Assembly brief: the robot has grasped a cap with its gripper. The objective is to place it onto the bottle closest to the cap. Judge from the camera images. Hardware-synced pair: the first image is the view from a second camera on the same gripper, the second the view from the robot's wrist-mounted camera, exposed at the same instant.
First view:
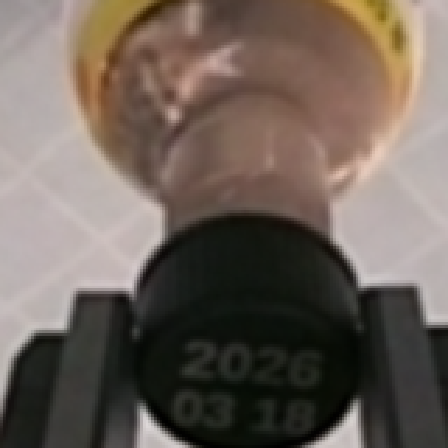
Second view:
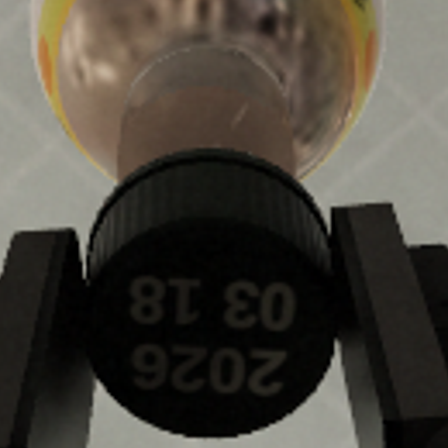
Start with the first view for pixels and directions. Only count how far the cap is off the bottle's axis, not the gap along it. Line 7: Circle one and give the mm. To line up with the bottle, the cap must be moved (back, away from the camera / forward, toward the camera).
Back, away from the camera, 3.2 mm

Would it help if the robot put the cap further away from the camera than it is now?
Yes

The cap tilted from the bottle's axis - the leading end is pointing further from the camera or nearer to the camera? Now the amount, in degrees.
further, 1°

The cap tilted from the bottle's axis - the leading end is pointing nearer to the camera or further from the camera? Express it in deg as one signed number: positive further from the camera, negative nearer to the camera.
1
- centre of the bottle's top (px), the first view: (248, 237)
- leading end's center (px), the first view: (247, 302)
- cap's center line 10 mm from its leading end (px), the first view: (247, 352)
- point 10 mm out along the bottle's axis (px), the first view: (248, 280)
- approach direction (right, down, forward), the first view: [0.05, -0.60, 0.79]
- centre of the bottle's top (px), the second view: (205, 169)
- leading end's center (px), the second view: (209, 258)
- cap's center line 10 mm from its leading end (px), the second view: (210, 303)
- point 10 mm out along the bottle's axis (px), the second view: (205, 203)
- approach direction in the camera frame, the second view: [0.03, -0.30, 0.95]
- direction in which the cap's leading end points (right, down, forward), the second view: [0.03, -0.31, 0.95]
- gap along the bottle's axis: 18.5 mm
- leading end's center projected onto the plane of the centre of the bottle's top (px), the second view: (209, 189)
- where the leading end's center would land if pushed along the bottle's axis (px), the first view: (246, 219)
